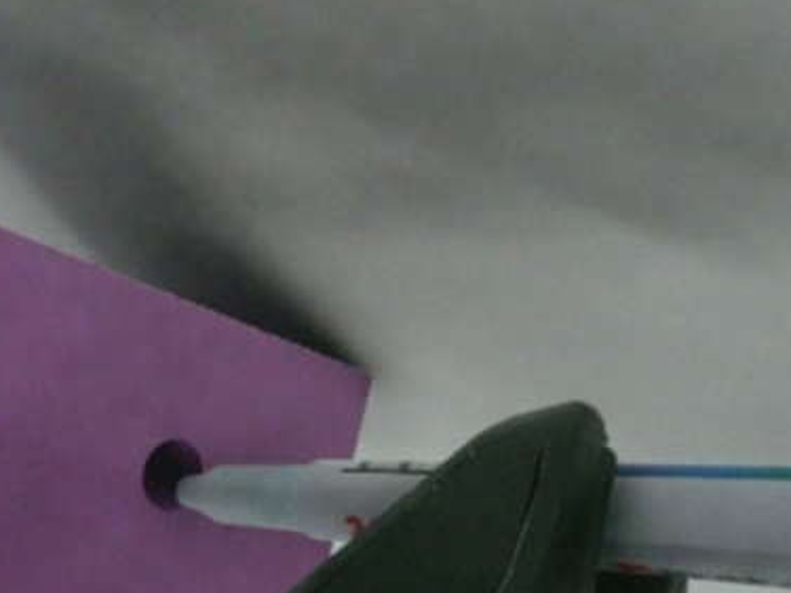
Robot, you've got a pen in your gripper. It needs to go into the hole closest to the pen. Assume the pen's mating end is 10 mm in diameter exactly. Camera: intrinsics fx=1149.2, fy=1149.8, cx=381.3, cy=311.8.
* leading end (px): x=173, y=490
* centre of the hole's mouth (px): x=173, y=474
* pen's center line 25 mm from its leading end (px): x=280, y=497
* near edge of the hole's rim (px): x=143, y=468
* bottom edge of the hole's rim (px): x=164, y=510
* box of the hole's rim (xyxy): [142, 439, 202, 511]
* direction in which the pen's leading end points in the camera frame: [-0.70, 0.08, 0.71]
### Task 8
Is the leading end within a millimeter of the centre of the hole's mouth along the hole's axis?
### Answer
yes
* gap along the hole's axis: 0.4 mm
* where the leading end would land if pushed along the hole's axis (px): x=171, y=490
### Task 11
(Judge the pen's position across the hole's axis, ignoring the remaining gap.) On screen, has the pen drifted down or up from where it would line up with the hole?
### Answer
Down
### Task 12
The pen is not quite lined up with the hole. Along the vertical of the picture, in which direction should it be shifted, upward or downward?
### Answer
Upward
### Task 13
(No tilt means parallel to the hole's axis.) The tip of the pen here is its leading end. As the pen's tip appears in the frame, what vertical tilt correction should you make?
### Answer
Tip tilted up
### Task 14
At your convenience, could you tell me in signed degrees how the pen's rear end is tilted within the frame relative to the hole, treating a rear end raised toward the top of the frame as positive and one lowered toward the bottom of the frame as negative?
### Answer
+5°
